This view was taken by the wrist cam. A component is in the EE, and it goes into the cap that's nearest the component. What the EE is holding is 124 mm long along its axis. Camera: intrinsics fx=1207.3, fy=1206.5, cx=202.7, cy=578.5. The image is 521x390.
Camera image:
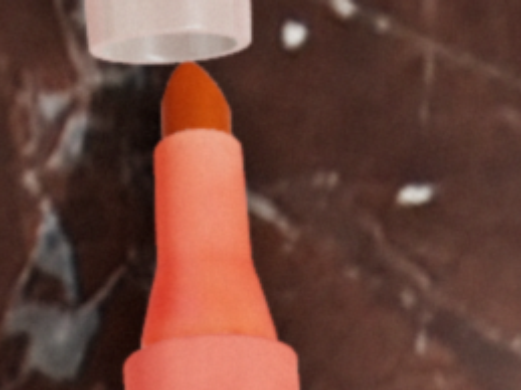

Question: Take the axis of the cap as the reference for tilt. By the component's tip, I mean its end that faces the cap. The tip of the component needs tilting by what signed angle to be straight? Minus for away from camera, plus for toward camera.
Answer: +20.8°
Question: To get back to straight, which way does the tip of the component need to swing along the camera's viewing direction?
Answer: Toward the camera
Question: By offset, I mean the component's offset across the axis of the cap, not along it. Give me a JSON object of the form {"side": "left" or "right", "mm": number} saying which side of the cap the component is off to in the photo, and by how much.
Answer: {"side": "right", "mm": 1.9}
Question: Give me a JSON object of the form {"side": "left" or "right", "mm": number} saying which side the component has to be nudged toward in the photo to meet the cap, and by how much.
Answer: {"side": "left", "mm": 1.9}
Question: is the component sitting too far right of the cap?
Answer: yes
